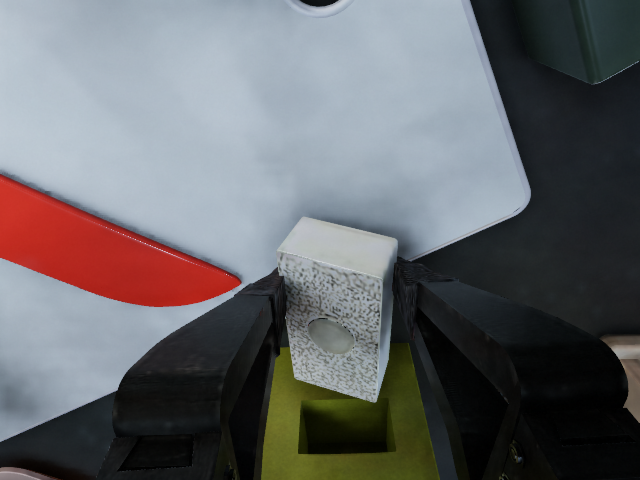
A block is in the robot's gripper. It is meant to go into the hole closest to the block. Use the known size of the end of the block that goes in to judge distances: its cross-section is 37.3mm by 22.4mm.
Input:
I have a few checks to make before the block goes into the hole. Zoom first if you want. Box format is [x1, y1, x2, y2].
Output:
[160, 140, 500, 480]
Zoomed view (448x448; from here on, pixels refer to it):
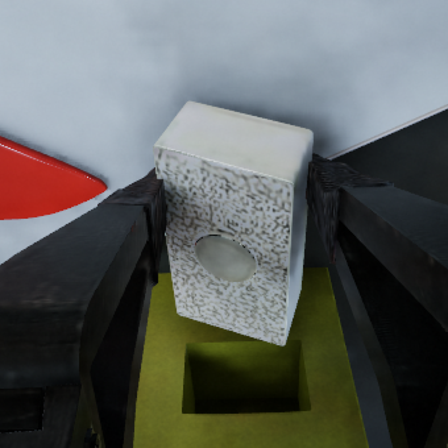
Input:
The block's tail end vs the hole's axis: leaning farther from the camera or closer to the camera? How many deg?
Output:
closer, 2 deg
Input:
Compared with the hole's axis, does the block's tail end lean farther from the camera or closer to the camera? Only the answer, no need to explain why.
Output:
closer
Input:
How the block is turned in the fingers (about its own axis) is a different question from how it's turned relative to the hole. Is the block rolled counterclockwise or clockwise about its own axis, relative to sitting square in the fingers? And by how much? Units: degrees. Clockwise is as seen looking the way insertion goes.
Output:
clockwise, 23 deg
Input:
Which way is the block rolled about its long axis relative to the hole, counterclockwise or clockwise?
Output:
clockwise
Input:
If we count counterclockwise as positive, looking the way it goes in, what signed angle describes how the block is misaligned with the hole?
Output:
-21°
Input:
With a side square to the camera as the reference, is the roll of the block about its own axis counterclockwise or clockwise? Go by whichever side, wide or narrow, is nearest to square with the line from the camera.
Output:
clockwise
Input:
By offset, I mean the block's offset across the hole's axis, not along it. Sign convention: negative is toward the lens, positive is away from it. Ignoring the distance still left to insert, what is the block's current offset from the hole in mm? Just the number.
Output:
20
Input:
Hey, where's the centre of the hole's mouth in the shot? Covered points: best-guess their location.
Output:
(244, 375)
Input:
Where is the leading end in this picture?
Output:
(239, 302)
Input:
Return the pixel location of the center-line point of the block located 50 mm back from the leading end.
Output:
(233, 192)
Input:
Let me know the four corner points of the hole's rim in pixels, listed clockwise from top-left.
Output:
(185, 343), (300, 339), (311, 411), (181, 414)
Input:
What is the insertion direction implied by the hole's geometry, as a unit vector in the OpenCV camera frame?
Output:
[0.07, 0.83, 0.55]
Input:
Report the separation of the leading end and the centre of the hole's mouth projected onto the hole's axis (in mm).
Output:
10 mm
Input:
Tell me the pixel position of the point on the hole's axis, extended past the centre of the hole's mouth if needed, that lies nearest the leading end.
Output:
(243, 356)
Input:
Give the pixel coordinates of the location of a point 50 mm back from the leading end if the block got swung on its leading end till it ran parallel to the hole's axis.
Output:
(233, 188)
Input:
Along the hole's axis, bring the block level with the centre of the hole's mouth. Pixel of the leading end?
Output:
(241, 321)
